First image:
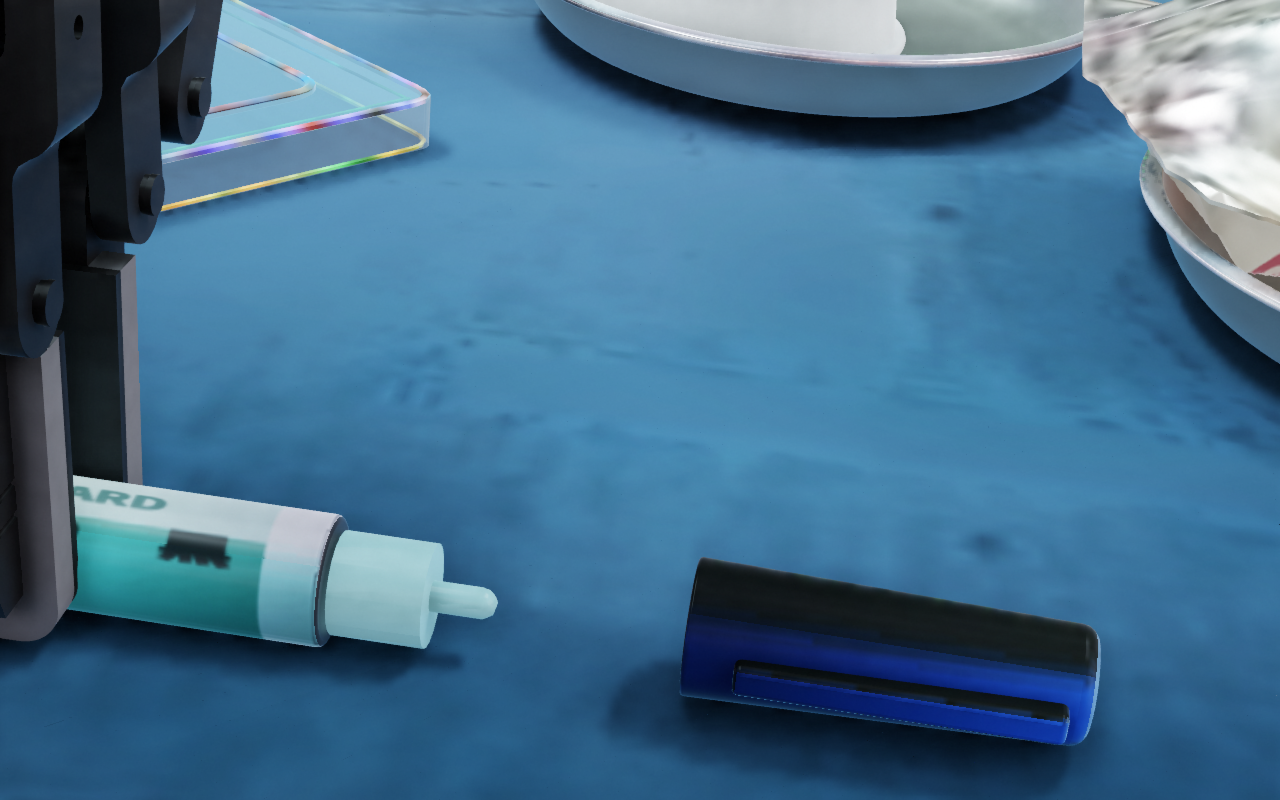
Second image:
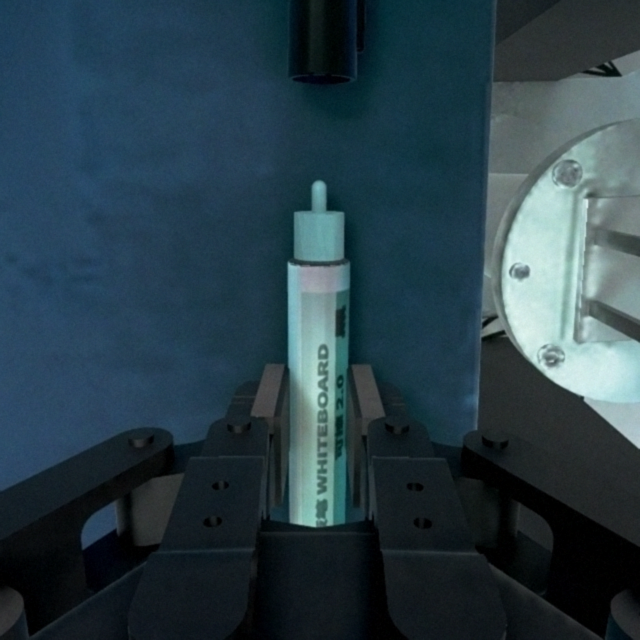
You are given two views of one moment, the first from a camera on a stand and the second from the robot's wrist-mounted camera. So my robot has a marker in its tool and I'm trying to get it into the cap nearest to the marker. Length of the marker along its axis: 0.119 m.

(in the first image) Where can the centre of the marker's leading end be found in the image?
(497, 605)
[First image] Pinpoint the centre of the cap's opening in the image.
(690, 625)
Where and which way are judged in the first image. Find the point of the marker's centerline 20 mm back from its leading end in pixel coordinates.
(332, 581)
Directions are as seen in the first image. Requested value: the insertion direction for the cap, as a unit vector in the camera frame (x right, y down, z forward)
[0.99, 0.14, -0.09]
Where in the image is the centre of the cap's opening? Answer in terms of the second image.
(321, 79)
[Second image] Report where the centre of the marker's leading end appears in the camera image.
(319, 180)
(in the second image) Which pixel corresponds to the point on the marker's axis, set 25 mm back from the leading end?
(318, 280)
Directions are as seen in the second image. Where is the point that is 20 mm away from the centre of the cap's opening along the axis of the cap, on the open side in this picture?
(320, 168)
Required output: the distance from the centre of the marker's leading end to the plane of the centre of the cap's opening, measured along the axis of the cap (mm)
23 mm
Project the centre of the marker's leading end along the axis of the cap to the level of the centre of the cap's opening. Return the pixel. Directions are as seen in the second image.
(320, 80)
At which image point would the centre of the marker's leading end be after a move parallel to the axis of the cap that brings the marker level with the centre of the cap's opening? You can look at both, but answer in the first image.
(689, 634)
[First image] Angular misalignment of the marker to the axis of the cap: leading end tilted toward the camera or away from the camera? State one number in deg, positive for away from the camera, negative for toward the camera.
0
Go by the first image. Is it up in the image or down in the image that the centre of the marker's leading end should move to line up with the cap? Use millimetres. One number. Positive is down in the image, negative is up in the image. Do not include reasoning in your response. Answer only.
-1
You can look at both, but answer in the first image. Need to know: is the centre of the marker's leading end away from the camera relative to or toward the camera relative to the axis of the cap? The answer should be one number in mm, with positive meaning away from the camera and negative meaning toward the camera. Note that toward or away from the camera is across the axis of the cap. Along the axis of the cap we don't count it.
1
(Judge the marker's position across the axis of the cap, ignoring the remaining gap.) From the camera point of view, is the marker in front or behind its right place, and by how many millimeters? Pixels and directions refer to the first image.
Behind, 1 mm
